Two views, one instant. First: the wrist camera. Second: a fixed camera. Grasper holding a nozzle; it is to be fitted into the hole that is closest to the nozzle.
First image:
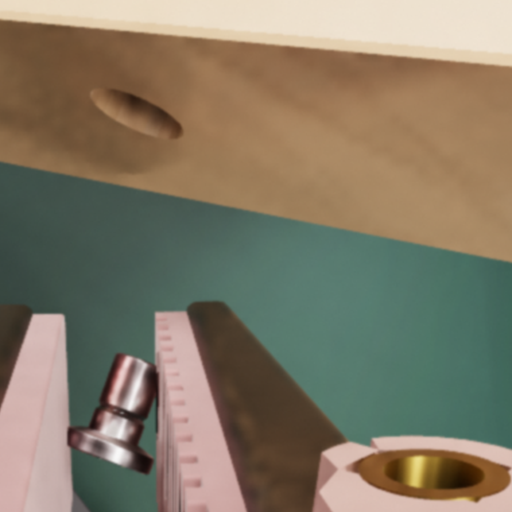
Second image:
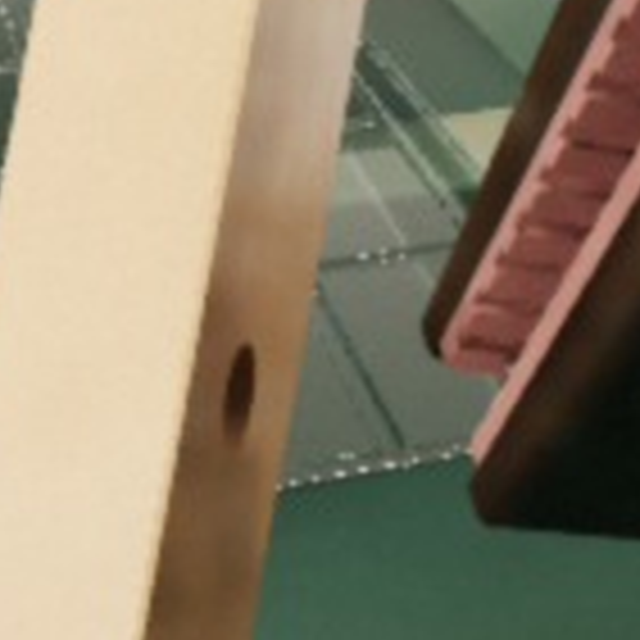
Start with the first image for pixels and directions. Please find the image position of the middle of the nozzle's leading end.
(140, 361)

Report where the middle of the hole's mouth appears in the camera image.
(137, 114)

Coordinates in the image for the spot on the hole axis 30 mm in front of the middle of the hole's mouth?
(22, 415)

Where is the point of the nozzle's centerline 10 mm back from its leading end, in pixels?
(105, 457)

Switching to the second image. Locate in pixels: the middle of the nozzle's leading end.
(500, 386)

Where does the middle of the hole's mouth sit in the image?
(239, 397)

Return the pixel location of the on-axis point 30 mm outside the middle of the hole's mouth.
(604, 453)

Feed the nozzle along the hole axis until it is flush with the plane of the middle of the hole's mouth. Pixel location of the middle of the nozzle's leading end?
(269, 353)

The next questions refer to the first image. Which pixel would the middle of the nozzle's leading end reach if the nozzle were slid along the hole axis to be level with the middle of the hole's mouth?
(219, 158)

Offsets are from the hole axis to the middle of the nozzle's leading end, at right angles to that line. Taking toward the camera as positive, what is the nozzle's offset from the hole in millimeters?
-2 mm

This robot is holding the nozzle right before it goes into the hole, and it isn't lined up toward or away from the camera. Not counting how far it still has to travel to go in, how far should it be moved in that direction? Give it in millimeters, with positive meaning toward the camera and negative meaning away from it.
+2 mm

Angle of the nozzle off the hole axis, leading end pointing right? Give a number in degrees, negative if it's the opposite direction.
-1

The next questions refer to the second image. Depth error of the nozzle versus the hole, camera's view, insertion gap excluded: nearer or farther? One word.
farther

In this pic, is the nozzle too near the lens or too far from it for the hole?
Too far
